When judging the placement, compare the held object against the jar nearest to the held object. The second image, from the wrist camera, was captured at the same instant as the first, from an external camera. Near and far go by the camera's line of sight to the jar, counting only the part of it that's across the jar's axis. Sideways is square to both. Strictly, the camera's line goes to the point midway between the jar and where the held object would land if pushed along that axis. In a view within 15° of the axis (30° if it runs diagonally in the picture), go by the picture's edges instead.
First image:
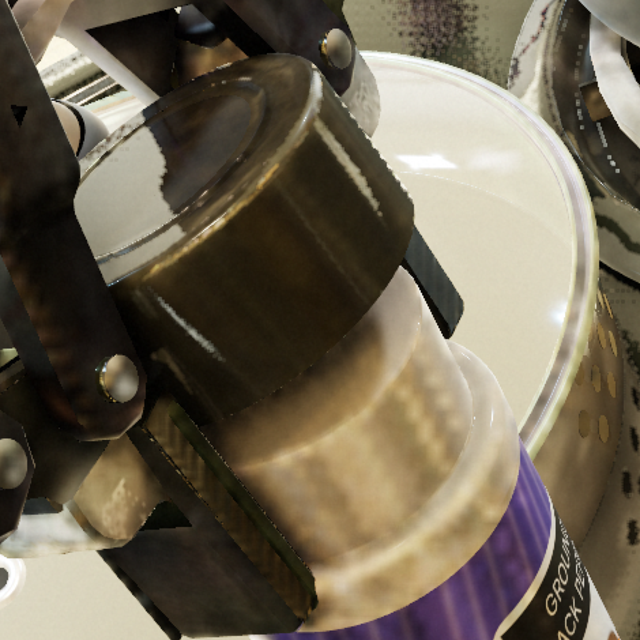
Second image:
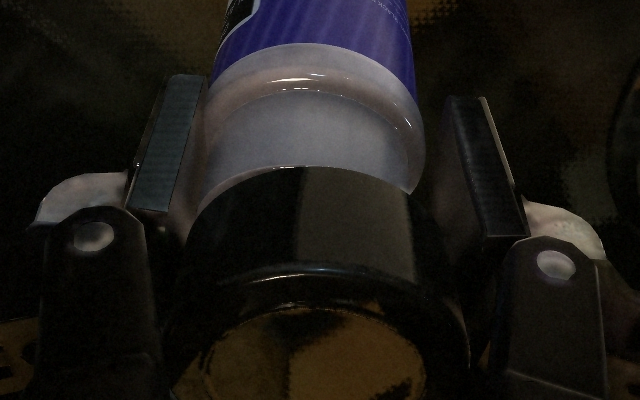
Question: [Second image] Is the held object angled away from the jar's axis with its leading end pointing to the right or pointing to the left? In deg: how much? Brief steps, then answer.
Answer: Leading end at (316, 272)
20 mm back along its center line: (314, 374)
If it were straight, that would be at (311, 388)
The difference has a component of 1.8 px to the right
At about 6.95 px/mm, that's 1.8 / 6.95 = 0.3 mm
Its tail end leans asin(0.3 / 20) = 1° that way, so its leading end points to the left
Answer: 1 degree left
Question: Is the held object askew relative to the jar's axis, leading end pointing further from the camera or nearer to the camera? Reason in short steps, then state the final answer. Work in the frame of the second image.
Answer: If it were straight, the held object would be seen about 58° from end-on
It's seen about 46° from end-on
Its tail end leans 58 - 46 = 12° nearer to the camera, so its leading end points further from the camera
Answer: Further
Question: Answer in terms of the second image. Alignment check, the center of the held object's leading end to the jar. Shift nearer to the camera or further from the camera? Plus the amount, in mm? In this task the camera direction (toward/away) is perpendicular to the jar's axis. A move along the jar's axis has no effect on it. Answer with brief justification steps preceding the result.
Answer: The second image: leading end at (316, 272), jar at (303, 241)
The first image: leading end at (260, 300), jar at (275, 352)
Let g be the gap along the axis, d the offset away from the second image's camera, and s the offset to the right in the second image
s ≈ 2.6 mm
In the second image it looks 5.1 mm out along the axis: 0.82 g + 0.58 d - 0.01 s = 5.1
In the first image it looks 6.3 mm out along the axis: 0.81 g - 0.4 d + 0.43 s = 6.3
Solving: g = 6.3 mm, d = -0.1 mm
Answer: 0.1 mm further
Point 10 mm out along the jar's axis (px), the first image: (240, 292)
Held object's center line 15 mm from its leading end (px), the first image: (186, 208)
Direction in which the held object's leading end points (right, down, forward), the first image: [0.50, 0.68, 0.54]
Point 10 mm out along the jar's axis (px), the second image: (300, 291)
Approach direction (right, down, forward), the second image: [0.04, -0.77, 0.63]
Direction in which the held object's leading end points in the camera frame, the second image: [0.01, -0.62, 0.78]
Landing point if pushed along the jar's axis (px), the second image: (318, 241)
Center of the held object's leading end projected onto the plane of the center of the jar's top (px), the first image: (282, 337)
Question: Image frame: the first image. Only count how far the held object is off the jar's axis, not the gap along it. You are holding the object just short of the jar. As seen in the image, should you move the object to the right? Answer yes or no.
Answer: No
